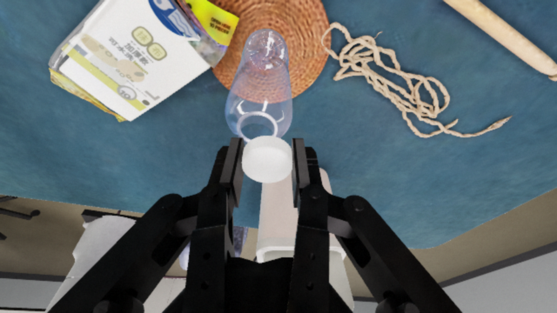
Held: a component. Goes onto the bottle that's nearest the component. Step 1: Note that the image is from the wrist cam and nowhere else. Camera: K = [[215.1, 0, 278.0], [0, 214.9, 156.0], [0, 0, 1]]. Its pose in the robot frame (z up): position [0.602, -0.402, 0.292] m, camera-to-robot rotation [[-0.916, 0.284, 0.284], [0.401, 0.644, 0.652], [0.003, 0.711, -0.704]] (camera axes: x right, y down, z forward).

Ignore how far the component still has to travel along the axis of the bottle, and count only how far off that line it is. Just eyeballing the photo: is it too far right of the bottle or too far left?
It's too far right.

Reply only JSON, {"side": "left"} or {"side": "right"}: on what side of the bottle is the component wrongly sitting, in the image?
{"side": "right"}

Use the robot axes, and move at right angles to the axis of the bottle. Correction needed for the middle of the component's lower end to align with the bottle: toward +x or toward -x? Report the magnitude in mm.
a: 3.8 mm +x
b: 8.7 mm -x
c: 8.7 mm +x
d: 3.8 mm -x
c

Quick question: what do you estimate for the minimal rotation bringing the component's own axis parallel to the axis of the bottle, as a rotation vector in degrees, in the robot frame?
[-2, 1, 0]

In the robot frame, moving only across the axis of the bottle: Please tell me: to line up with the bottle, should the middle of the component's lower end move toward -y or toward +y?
-y

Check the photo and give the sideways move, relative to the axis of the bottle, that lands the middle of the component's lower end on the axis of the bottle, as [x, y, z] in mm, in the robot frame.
[8.7, -2.0, 0.0]

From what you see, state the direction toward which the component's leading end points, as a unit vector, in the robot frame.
[0.01, 0.04, -1.00]

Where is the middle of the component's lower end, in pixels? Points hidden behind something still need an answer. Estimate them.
(267, 155)

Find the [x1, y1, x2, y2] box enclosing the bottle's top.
[236, 111, 278, 144]

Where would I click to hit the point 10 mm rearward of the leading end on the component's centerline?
(267, 166)

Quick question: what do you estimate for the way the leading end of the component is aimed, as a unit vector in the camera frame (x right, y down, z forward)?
[0.00, -0.68, 0.73]

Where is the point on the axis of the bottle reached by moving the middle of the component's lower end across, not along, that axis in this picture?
(254, 156)

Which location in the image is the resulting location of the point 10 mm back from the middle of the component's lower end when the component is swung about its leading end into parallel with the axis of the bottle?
(267, 166)

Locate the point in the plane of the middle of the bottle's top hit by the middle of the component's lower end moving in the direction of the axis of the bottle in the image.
(269, 127)
